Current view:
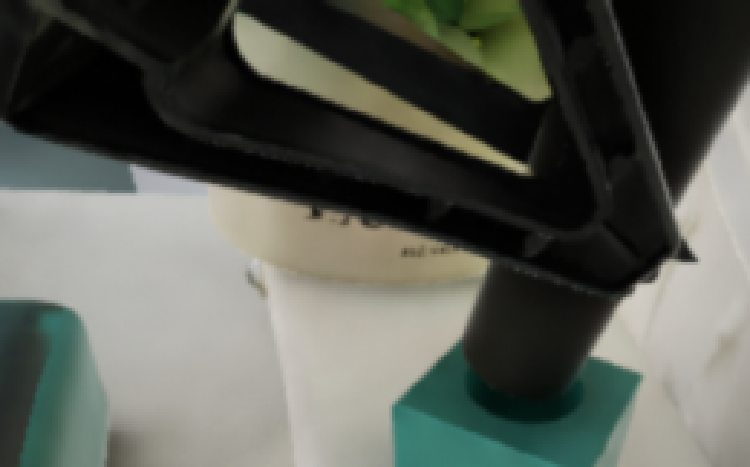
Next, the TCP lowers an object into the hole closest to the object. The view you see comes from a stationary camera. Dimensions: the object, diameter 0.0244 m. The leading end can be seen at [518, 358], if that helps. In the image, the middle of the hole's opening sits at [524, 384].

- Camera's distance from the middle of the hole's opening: 13.2 cm
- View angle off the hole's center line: 54°
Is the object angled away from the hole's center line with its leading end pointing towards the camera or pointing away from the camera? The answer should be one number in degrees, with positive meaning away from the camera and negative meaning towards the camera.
5
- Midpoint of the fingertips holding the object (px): [636, 218]
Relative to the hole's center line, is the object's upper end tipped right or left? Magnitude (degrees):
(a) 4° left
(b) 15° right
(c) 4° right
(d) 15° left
b
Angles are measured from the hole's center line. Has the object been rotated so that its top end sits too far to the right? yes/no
yes
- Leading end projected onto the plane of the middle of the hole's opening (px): [515, 381]
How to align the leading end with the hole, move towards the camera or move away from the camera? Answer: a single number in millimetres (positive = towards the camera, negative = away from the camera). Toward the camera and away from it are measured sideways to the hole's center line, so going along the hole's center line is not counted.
0.6
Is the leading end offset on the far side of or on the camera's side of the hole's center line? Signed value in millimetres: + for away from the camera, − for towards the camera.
0.6
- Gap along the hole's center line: 5.9 mm
